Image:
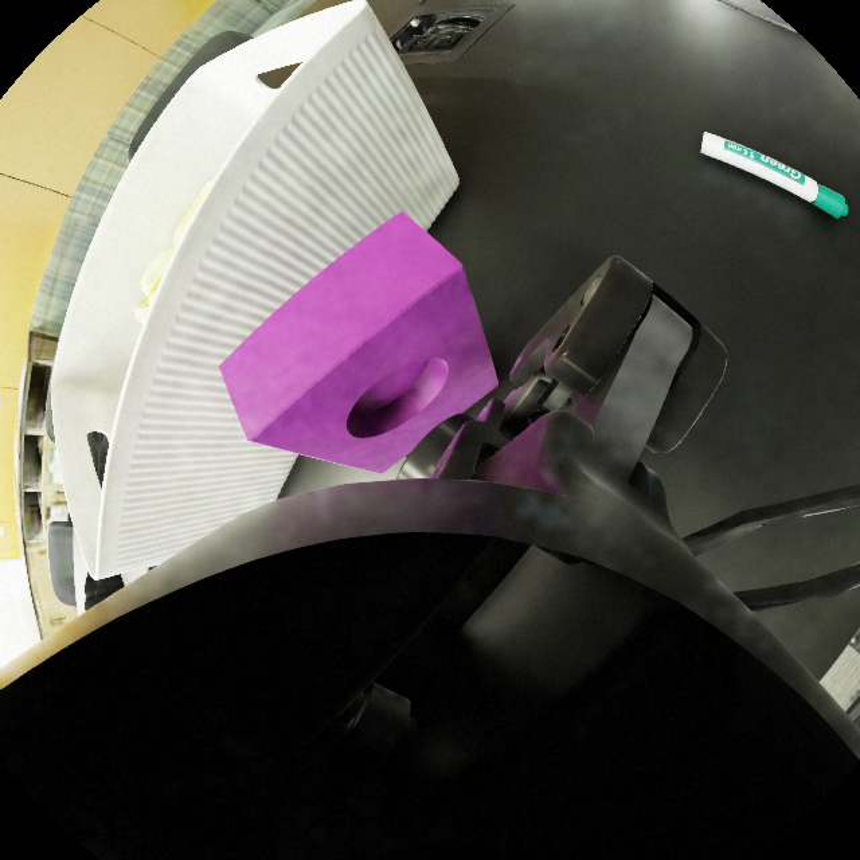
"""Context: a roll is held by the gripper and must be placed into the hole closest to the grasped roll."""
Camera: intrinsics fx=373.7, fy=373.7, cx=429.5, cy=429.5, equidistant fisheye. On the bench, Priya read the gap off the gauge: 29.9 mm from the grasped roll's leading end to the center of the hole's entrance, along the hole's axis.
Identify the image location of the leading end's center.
(433, 458)
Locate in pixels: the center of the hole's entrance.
(399, 400)
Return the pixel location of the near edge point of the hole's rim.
(382, 376)
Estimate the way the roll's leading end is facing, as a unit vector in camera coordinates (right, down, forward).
[-0.70, -0.59, 0.41]
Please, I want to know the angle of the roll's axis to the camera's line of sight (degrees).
69°
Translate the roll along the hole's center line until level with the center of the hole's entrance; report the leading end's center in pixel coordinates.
(396, 404)
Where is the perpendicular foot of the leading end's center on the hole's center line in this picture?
(437, 454)
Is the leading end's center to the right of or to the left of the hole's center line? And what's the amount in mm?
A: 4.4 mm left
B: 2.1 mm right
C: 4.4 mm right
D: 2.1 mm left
D
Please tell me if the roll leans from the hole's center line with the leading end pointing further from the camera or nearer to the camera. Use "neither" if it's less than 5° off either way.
further
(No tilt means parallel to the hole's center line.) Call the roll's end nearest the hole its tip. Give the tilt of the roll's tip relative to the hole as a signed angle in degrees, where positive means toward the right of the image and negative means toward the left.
-13°
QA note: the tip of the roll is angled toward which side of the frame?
Left
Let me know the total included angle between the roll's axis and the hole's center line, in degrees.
15°
